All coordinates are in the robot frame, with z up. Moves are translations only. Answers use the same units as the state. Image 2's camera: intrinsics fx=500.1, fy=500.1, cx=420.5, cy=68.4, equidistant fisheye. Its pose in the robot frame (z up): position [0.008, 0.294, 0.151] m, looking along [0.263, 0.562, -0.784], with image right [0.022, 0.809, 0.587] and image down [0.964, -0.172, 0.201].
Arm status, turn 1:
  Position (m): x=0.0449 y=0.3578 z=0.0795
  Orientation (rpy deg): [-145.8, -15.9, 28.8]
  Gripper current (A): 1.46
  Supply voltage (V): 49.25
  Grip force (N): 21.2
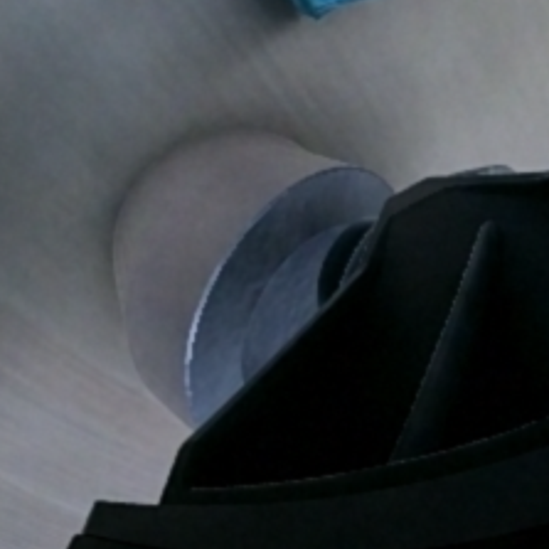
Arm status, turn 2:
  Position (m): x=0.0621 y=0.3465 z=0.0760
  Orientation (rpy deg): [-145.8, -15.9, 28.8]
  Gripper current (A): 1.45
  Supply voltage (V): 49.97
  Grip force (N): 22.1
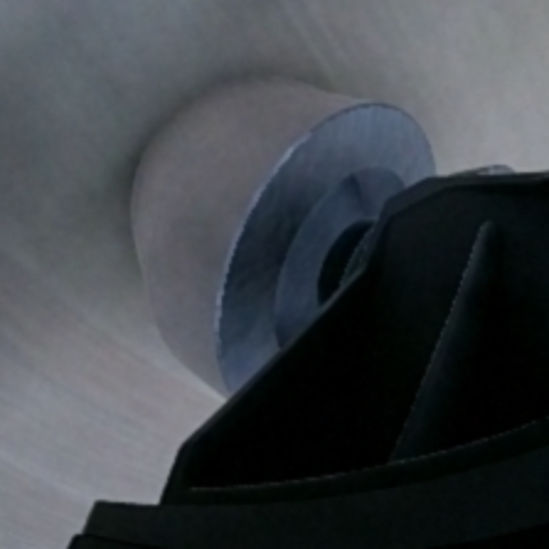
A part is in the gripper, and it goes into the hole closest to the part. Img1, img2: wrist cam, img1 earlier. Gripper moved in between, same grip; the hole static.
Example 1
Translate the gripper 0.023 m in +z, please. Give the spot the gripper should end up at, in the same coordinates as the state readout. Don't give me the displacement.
x=0.0621 y=0.3465 z=0.0990

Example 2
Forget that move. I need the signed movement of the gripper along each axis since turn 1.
x=0.0172 y=-0.0113 z=-0.0035

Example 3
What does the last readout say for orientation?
[-145.8, -15.9, 28.8]
